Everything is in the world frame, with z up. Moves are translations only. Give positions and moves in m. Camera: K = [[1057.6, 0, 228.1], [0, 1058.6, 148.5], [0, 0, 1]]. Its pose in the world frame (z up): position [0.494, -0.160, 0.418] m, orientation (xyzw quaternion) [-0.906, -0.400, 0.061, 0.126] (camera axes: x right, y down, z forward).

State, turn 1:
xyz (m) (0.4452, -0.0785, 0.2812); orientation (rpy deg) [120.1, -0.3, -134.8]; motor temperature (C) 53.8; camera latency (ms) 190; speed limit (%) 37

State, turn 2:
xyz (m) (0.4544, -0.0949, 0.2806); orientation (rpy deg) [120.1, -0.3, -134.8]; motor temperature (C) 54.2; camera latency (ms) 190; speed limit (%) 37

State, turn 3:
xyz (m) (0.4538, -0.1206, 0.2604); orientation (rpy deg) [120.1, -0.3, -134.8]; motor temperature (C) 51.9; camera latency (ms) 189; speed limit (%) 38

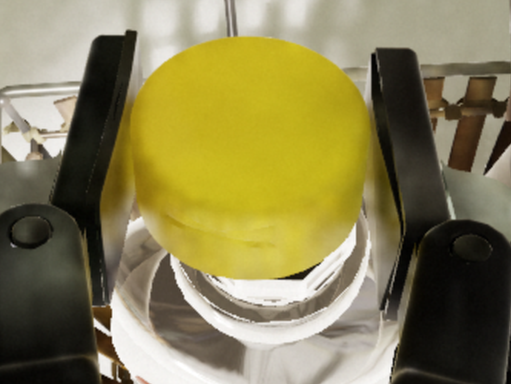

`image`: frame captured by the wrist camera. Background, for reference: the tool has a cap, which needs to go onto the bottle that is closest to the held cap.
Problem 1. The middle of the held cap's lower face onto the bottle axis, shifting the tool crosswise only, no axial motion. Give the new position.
(0.4566, -0.1178, 0.2604)

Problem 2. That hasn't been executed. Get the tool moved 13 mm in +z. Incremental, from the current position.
(0.0000, 0.0000, 0.0130)
